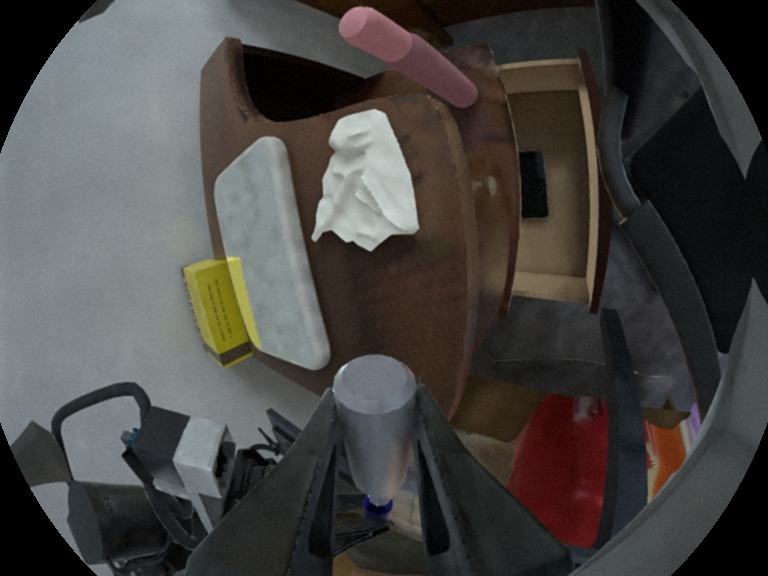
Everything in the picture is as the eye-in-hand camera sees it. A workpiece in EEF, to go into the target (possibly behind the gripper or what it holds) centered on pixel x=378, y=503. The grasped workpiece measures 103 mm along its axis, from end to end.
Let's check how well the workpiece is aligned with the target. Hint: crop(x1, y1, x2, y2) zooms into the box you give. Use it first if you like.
crop(330, 460, 430, 560)
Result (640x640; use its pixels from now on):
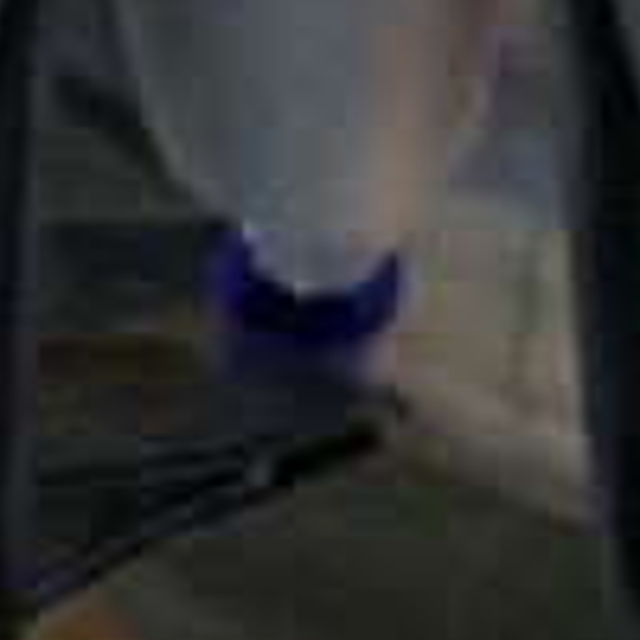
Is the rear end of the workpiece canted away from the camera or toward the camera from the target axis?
Toward
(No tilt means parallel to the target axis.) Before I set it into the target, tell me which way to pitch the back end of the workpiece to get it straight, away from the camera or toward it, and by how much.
Away from the camera by 5°
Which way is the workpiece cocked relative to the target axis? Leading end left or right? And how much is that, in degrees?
5 deg right
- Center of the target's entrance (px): [307, 275]
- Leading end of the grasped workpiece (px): [319, 229]
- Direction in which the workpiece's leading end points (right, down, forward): [0.01, 0.89, 0.45]
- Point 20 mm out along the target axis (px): [325, 189]
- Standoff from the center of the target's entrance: 1.02 cm
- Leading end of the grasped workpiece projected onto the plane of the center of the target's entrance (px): [310, 271]
